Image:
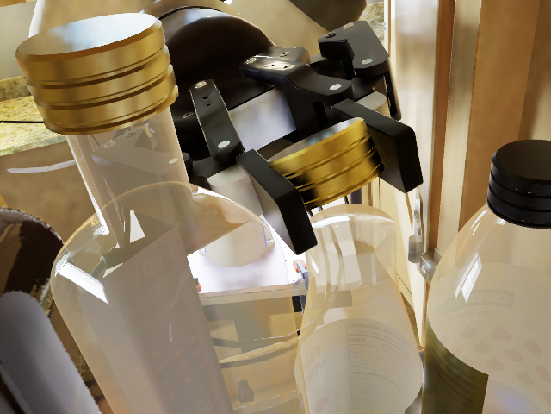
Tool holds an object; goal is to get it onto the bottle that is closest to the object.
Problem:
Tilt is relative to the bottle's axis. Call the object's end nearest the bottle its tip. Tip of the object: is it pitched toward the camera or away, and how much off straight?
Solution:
Toward, 21°

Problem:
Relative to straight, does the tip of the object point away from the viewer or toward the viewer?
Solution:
toward

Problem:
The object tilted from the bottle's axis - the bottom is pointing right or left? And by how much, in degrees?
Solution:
20° right

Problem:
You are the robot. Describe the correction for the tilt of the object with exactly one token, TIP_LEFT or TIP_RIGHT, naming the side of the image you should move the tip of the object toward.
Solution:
TIP_LEFT

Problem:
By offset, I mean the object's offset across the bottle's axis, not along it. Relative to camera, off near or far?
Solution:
Near

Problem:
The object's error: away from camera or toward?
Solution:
Toward the camera.

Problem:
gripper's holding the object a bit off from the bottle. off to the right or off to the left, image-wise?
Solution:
to the left

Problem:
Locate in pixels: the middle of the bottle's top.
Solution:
(349, 229)

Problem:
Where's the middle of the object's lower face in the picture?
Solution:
(335, 188)

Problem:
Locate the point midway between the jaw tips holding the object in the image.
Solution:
(356, 193)

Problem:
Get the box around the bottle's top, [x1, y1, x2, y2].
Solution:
[303, 203, 396, 260]

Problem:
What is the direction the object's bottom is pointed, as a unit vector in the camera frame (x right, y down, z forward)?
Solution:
[0.43, 0.88, 0.18]

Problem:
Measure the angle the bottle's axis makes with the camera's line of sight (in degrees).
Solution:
52

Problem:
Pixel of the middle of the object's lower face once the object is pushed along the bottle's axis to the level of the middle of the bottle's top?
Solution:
(338, 234)
